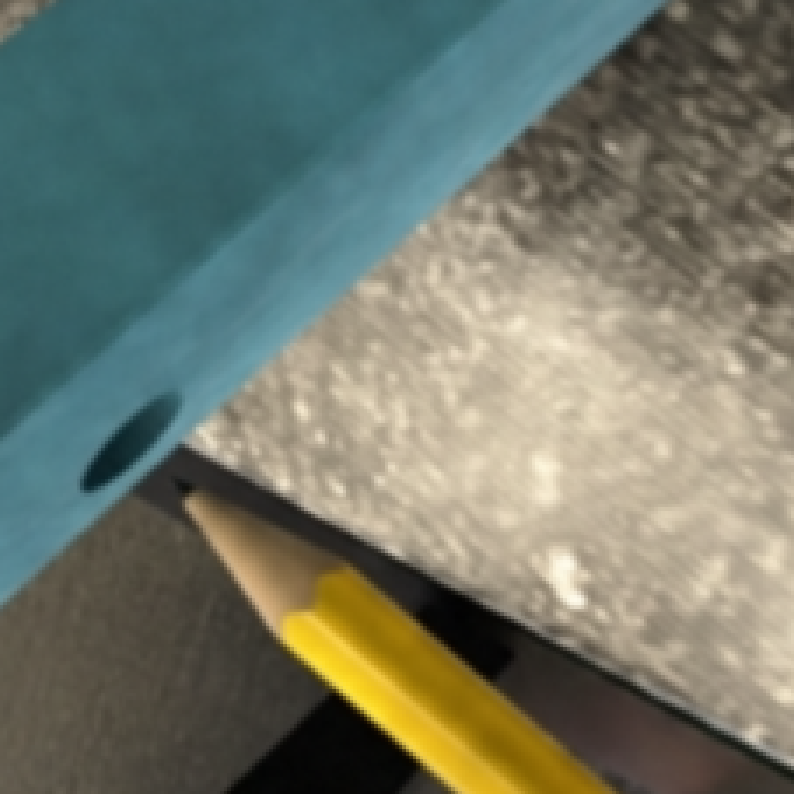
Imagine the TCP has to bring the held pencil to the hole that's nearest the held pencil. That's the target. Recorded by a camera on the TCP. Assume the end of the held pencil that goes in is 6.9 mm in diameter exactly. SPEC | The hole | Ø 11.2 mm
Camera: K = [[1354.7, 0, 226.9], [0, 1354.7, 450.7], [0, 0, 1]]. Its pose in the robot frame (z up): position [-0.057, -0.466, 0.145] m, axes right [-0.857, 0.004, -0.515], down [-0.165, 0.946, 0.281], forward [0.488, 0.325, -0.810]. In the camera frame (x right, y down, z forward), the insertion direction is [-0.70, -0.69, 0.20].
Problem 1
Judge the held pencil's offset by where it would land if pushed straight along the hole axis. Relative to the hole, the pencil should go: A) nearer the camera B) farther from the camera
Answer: B

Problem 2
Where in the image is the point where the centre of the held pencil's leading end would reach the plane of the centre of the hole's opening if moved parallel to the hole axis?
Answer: [127, 434]

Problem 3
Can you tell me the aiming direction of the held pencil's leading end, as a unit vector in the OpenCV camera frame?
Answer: [-0.76, -0.65, 0.08]

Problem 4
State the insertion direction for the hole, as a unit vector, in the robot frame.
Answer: [0.81, -0.59, 0.00]

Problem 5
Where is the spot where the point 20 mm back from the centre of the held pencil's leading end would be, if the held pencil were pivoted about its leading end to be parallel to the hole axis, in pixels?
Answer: [356, 664]

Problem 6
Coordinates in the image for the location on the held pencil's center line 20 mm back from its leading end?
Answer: [369, 648]

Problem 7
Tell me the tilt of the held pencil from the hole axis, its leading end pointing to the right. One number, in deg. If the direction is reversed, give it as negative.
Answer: -4.5

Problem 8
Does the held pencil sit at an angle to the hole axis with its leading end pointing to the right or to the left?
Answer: Left

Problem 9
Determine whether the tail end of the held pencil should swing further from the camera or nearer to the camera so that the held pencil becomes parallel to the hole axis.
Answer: Nearer

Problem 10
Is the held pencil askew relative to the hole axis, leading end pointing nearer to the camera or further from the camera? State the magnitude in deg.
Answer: Nearer, 7.2°

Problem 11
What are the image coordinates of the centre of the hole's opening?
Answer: [133, 441]

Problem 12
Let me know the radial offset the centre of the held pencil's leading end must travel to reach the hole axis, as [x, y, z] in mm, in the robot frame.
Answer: [1.0, 1.4, -2.2]

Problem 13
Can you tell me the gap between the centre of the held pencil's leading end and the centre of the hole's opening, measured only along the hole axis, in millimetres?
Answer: 4.7 mm

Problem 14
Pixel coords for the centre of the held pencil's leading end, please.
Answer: [168, 476]

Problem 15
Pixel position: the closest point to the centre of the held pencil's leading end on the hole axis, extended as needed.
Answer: [173, 482]

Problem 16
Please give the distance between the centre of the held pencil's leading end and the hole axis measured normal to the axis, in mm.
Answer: 2.8 mm
